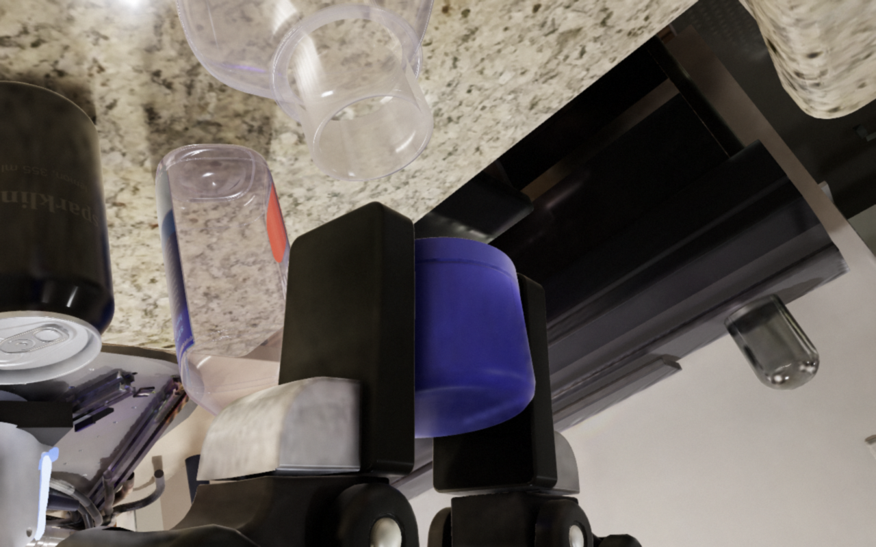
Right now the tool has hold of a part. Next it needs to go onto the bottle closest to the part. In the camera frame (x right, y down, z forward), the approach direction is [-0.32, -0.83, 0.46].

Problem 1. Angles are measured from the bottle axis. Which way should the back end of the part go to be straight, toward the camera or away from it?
Away from the camera, by 2°.
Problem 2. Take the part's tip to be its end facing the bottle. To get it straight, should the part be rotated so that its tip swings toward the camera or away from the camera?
Toward the camera
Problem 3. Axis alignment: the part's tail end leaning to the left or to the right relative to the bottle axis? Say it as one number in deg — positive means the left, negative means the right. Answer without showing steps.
12
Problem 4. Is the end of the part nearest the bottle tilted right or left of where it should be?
right
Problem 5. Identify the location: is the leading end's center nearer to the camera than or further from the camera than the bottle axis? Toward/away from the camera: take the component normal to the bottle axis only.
further
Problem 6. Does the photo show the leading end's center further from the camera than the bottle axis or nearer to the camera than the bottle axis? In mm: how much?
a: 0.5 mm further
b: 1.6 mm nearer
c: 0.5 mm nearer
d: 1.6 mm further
d
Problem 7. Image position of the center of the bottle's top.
[373, 139]
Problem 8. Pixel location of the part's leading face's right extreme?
[515, 269]
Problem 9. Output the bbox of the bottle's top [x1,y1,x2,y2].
[309, 89, 433, 181]
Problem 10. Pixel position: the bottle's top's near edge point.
[356, 94]
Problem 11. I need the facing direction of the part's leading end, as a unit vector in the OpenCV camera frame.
[-0.11, -0.86, 0.49]
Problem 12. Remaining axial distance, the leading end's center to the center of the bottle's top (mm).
33.6 mm
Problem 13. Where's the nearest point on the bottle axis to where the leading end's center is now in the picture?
[426, 281]
